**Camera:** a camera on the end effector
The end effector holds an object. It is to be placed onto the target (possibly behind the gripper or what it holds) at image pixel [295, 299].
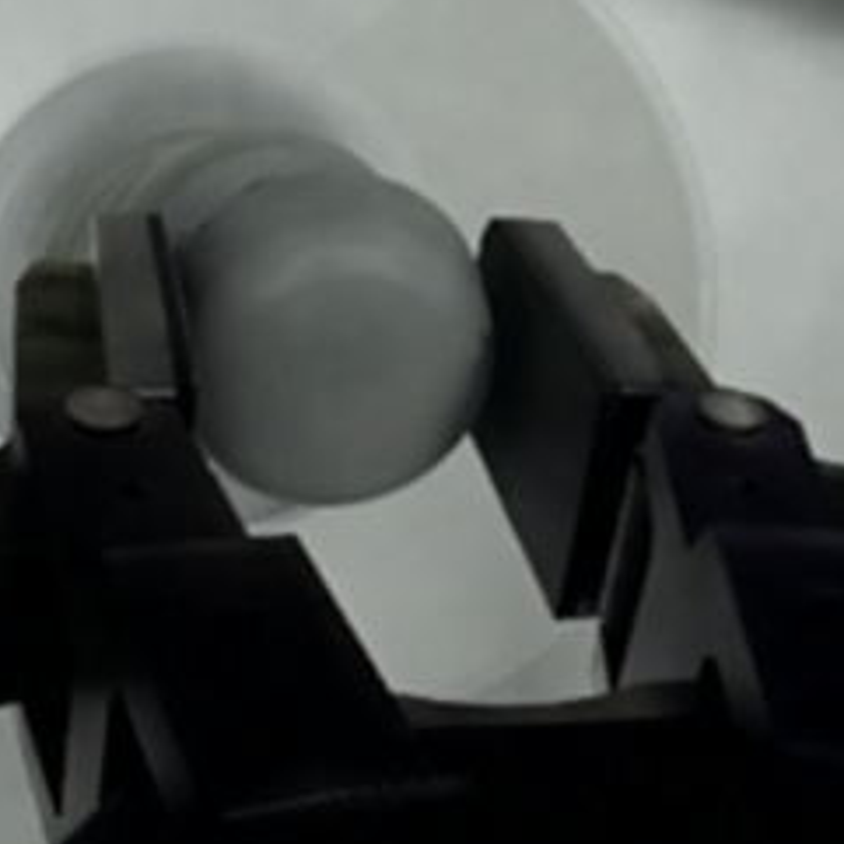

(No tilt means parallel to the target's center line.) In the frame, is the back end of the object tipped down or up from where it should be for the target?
down
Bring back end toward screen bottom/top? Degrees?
Toward screen top, 24°
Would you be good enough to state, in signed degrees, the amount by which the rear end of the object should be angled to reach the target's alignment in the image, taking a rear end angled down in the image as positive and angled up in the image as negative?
-24°
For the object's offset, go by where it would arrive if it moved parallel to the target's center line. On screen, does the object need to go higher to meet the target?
Yes
